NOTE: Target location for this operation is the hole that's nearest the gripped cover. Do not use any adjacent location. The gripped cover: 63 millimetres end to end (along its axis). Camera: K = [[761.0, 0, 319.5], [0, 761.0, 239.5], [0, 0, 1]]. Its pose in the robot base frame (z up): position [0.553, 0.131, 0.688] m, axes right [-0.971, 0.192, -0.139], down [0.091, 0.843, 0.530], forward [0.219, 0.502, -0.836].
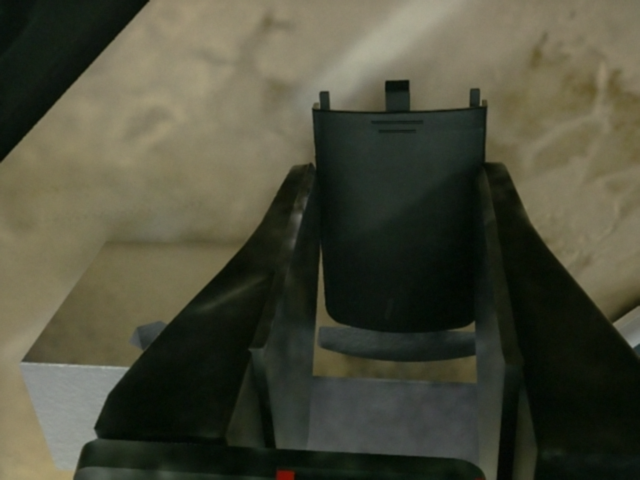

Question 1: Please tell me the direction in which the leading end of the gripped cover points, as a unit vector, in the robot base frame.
[0.12, 0.99, 0.10]
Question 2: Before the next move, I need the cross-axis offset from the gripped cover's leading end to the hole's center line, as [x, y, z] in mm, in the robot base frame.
[0.4, 0.0, 1.5]
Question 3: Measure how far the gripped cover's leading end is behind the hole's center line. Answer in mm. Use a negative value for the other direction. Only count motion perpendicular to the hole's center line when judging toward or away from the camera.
1.5
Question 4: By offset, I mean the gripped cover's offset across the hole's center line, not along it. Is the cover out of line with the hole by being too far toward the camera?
No
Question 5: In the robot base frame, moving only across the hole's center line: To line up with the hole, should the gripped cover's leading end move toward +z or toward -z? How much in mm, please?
+z, 1.5 mm
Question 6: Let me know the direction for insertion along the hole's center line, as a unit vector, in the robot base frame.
[0.13, 0.99, 0.00]
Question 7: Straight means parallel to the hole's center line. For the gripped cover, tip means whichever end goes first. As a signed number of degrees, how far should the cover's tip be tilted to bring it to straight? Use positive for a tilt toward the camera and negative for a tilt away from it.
-5.6°
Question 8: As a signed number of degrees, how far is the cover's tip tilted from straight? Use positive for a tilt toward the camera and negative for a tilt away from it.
+5.6°
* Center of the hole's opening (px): [400, 345]
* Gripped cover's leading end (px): [401, 326]
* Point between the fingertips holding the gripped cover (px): [400, 209]
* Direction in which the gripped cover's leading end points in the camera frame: [0.06, 0.90, 0.44]
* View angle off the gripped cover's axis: 57.1°
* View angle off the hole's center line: 50.2°
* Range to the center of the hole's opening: 19.4 cm
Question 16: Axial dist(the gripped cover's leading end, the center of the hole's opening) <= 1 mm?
No
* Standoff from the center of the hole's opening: 4.6 mm
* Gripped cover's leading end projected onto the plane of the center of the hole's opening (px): [401, 341]
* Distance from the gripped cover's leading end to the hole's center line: 1.6 mm
